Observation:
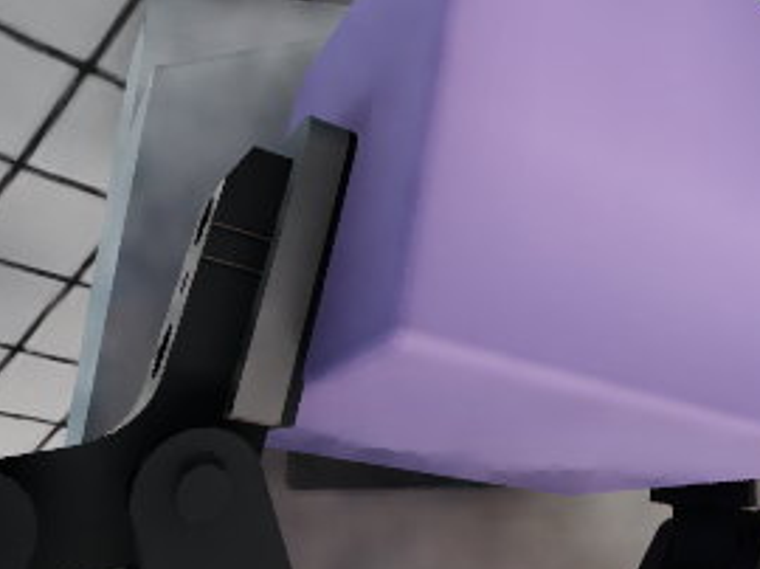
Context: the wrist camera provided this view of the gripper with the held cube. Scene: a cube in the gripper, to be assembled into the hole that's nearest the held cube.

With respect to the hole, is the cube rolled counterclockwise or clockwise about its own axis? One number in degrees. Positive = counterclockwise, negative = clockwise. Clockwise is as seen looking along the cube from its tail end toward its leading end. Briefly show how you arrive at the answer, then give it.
Across its leading end, its midline runs from x=408, y=471 to x=456, y=137
Matched to the hole, that would run from x=433, y=473 to x=436, y=130
So it's rolled about 8° clockwise
Answer: -8
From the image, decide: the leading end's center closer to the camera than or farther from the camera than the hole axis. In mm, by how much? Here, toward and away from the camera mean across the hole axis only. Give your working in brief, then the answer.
Leading end at x=435, y=285, hole at x=468, y=308
Gap along the axis ≈ 7.6 mm
Pushed straight in, it lands at x=418, y=295
Its miss has a component of 39.2 px closer to the camera
Scale that way ≈ 4.1 px/mm
Offset = 39.2 / 4.1 = 9.6 mm
Answer: 9.6 mm closer
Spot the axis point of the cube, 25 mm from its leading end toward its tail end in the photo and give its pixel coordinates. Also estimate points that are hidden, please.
x=501, y=247
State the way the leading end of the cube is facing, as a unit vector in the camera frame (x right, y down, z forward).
[-0.56, 0.36, 0.75]
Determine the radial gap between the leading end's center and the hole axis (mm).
12.0
